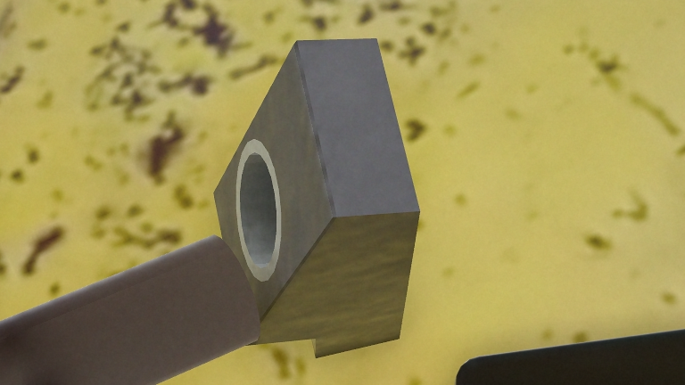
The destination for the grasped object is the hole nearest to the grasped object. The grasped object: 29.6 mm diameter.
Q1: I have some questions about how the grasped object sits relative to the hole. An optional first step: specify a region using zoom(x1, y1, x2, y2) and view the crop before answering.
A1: zoom(0, 15, 370, 385)
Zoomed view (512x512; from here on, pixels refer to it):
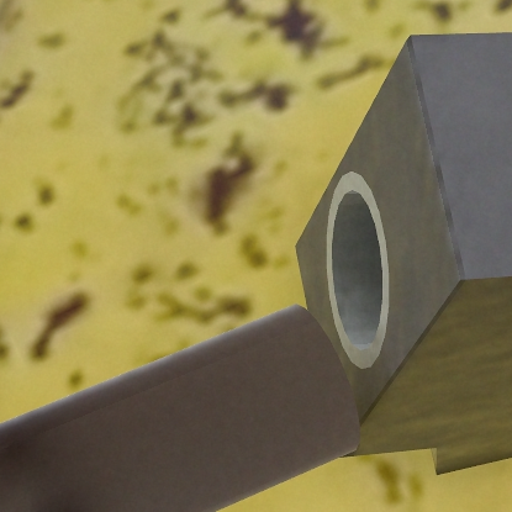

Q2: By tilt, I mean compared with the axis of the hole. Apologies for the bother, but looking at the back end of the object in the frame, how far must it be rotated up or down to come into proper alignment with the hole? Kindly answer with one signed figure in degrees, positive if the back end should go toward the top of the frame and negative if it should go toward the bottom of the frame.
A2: +17°

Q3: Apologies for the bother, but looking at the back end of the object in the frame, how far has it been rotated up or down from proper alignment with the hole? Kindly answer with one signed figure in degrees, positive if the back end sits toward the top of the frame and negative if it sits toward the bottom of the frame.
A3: -17°

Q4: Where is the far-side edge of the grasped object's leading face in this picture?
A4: (298, 378)

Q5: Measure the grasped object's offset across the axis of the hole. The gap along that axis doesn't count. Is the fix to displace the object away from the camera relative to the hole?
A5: Yes

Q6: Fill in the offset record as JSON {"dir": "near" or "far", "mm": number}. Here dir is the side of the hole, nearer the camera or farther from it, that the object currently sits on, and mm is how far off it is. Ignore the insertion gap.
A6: {"dir": "near", "mm": 1.3}

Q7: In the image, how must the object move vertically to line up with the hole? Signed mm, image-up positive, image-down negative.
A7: +19.8 mm

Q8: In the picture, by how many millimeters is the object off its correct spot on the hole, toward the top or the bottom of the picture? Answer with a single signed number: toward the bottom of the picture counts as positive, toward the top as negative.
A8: +19.8 mm

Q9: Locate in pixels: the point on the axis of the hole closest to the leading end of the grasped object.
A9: (312, 273)

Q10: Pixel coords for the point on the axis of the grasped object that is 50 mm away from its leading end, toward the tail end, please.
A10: (75, 482)

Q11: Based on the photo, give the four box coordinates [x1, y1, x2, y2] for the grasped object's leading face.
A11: [286, 304, 360, 451]

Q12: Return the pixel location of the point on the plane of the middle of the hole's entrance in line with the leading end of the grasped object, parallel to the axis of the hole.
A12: (366, 374)

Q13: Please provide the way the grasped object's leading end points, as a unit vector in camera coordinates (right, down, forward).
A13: [0.86, -0.35, 0.37]

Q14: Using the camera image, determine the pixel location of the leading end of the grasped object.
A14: (322, 377)

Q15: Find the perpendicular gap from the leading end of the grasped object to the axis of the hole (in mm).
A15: 19.8 mm
